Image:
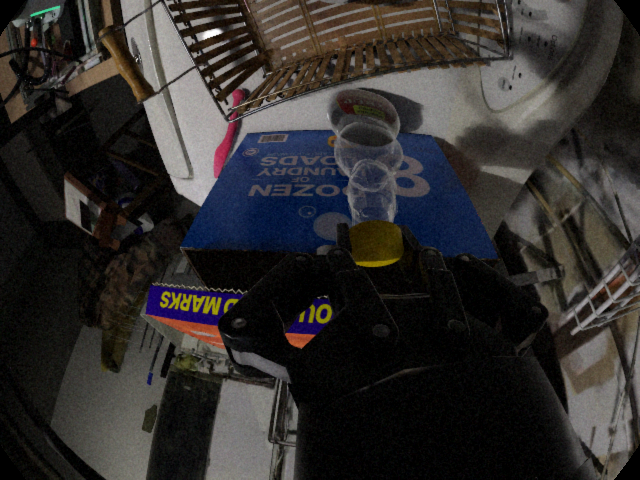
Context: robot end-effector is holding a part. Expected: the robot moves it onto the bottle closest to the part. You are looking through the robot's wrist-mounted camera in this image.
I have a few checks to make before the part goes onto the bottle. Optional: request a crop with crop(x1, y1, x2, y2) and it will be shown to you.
crop(310, 180, 410, 280)
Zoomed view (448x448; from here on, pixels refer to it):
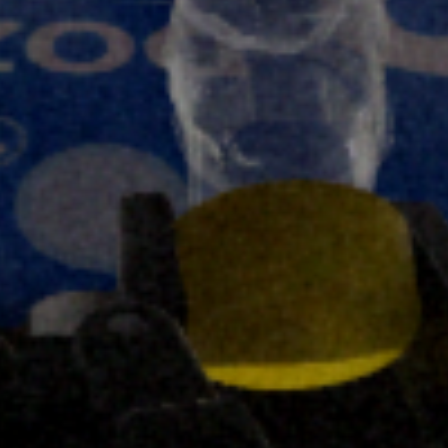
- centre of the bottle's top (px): [282, 186]
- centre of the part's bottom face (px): [285, 244]
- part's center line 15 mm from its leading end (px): [295, 340]
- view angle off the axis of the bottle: 44 degrees
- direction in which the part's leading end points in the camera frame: [0.01, -0.87, 0.49]
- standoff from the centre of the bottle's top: 15.0 mm
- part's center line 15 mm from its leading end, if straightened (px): [291, 326]
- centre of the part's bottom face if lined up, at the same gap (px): [288, 258]
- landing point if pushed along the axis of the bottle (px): [279, 172]

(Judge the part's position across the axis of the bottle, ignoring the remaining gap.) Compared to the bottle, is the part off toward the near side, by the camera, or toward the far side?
Toward the near side, 3.0 mm.

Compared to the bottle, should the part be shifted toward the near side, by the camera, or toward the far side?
Toward the far side, 3.0 mm.

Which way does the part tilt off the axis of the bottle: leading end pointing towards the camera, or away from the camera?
towards

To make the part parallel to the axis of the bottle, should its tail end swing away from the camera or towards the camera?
towards
